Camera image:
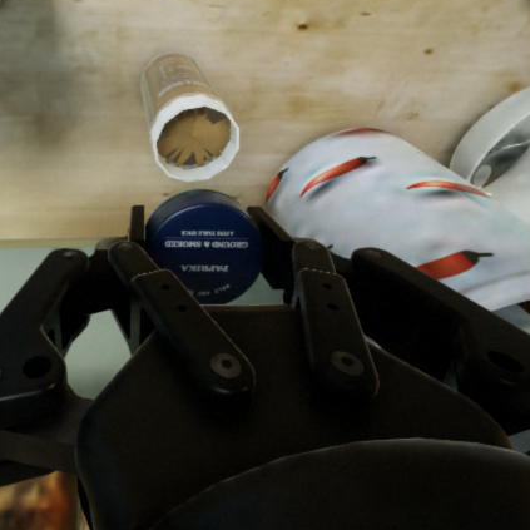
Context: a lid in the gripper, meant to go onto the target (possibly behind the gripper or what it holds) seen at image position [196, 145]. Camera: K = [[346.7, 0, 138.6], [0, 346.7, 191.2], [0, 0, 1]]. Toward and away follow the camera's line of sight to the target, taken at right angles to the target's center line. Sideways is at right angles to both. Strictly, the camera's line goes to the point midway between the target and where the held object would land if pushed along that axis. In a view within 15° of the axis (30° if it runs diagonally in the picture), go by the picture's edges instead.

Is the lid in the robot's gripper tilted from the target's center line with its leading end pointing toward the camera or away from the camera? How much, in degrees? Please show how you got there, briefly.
Leading end at (198,242)
10 mm back along its center line: (202,252)
If it were straight, that would be at (203,257)
The difference has a component of 4.4 px toward the camera
At about 1.6 px/mm, that's 4.4 / 1.6 = 2.8 mm
Its tail end leans asin(2.8 / 10) = 16° that way, so its leading end points away from the camera
Final answer: away, 16°
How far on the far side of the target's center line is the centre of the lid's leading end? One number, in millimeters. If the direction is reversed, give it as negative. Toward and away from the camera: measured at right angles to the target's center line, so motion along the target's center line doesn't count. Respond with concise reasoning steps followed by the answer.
Leading end at (198,242), target at (196,145)
Gap along the axis ≈ 43.8 mm
Pushed straight on, it lands at (182,188)
Its miss has a component of 35.1 px away from the camera
Scale that way ≈ 1.54 px/mm
Offset = 35.1 / 1.54 = 22.8 mm
Final answer: +22.8
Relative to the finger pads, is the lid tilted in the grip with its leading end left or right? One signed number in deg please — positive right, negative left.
+1
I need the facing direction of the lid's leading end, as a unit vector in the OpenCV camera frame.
[-0.02, -0.33, 0.95]
